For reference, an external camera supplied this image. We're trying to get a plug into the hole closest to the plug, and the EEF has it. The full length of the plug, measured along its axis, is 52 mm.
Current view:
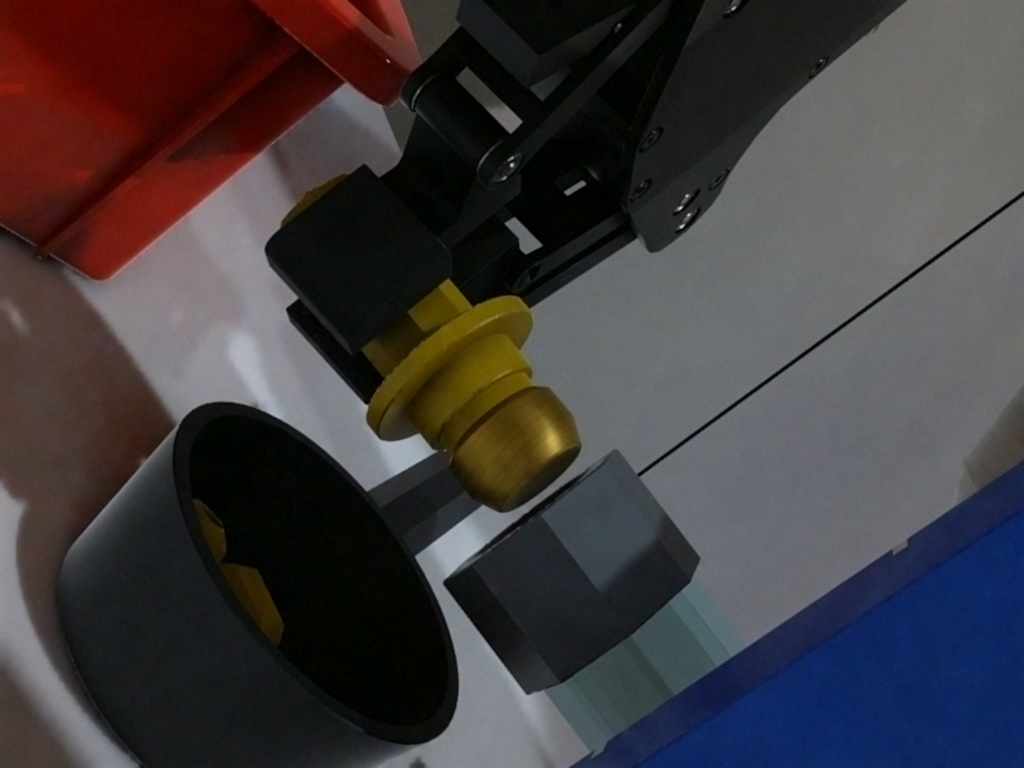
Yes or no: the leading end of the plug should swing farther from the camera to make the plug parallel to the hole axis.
Yes
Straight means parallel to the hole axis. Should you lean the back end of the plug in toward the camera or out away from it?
toward
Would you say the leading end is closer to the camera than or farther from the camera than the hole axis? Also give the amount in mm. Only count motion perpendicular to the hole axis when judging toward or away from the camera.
Hard to tell from this view: somewhere between 15.0 mm closer and 1.0 mm closer. A closer look or another angle would help.
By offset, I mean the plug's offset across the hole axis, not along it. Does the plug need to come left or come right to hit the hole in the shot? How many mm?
Left, 4.3 mm
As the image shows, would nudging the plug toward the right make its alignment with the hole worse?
Yes
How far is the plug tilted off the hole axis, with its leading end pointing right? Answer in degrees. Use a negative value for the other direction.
2
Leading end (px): x=541, y=479
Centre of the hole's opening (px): x=529, y=514
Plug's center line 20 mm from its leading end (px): x=453, y=372
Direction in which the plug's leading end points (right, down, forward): [0.62, 0.74, -0.26]
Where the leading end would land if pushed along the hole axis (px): x=555, y=497
